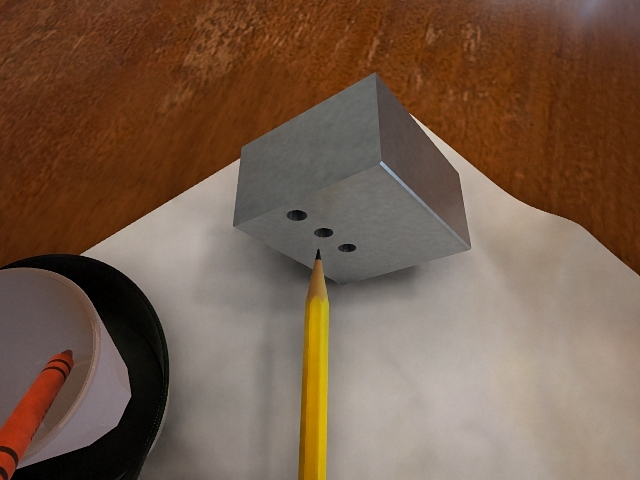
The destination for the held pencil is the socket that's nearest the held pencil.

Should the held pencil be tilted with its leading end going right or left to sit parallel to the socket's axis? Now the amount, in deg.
Left, 1.1°
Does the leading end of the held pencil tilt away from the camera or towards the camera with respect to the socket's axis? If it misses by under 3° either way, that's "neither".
Towards
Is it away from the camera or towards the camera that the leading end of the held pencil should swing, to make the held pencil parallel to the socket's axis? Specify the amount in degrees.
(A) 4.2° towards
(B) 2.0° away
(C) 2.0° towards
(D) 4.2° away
D
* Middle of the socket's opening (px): (323, 232)
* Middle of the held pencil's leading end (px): (318, 248)
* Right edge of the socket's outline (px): (333, 232)
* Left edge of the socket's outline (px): (313, 232)
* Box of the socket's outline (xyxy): [313, 228, 333, 237]
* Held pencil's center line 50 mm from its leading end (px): (313, 403)
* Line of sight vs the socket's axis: 60.9°
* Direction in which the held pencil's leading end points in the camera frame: [0.03, -0.91, 0.41]
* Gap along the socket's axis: 6 mm
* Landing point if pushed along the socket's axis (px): (318, 232)
